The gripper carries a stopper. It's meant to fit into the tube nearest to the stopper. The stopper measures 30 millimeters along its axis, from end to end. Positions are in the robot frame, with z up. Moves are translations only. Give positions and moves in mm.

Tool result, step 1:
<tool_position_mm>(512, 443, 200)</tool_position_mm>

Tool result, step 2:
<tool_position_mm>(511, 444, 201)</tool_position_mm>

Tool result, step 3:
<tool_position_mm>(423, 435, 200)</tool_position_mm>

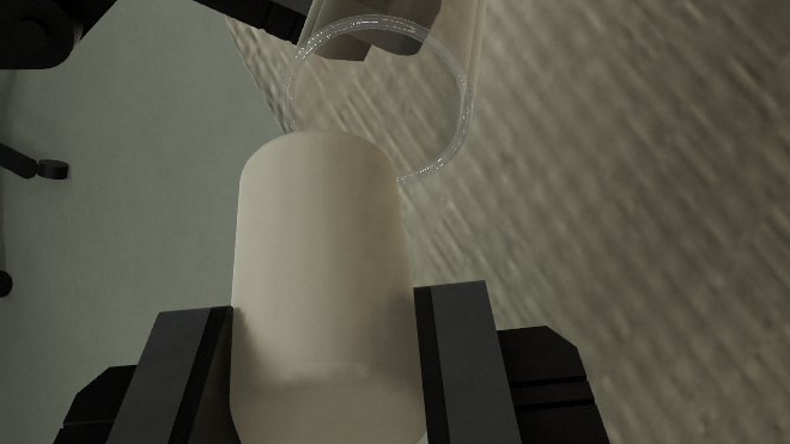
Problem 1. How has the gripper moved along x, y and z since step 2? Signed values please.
(-88, -9, -1)
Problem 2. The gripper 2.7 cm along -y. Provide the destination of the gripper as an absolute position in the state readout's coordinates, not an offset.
(423, 408, 200)
